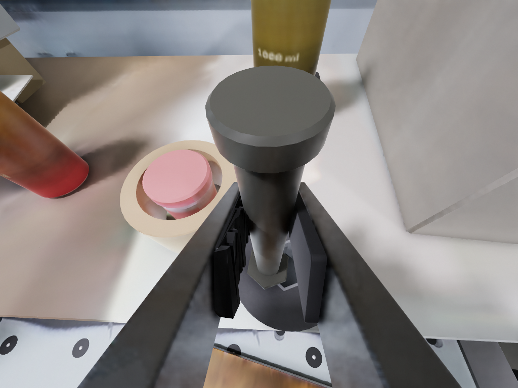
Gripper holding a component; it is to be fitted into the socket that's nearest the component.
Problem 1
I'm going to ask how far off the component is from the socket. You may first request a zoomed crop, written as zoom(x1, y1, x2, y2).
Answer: zoom(160, 150, 340, 330)
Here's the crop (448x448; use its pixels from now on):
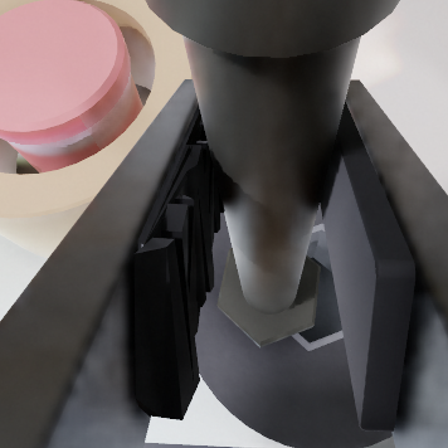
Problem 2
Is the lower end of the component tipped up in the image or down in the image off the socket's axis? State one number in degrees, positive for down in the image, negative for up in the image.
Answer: -1
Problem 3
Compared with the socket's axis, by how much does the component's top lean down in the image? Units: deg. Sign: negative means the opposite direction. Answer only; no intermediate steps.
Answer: 1
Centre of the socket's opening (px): [315, 282]
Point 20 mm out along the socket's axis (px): [322, 266]
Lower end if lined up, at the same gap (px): [316, 282]
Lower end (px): [269, 289]
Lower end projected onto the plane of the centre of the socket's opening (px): [269, 290]
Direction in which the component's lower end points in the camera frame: [0.03, 0.53, 0.85]
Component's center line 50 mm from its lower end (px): [272, 243]
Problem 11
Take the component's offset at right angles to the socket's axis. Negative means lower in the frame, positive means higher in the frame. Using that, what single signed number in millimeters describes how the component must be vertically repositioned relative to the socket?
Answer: +2.1 mm
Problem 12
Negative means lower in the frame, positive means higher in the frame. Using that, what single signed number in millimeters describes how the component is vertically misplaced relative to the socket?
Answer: -2.1 mm
